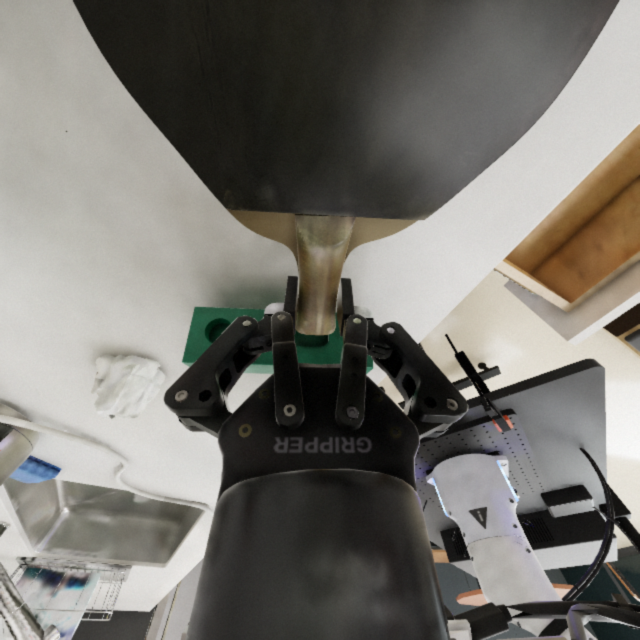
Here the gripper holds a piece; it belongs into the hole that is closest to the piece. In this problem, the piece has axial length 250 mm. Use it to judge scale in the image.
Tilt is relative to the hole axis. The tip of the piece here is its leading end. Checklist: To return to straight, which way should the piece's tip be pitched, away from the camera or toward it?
The tip should be pitched 12° away from the camera.

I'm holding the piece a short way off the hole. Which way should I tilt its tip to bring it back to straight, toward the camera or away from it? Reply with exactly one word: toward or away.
away

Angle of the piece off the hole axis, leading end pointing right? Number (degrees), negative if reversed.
0

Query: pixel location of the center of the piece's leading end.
[314, 324]

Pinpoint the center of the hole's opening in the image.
[309, 334]

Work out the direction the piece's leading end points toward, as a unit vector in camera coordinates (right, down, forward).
[-0.08, 0.58, 0.81]

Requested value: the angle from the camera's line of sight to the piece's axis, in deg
34°

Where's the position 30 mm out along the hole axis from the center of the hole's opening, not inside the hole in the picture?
[310, 320]

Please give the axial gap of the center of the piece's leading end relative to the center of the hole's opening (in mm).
20.7 mm

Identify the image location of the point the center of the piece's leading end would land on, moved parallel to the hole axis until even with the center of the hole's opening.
[313, 333]
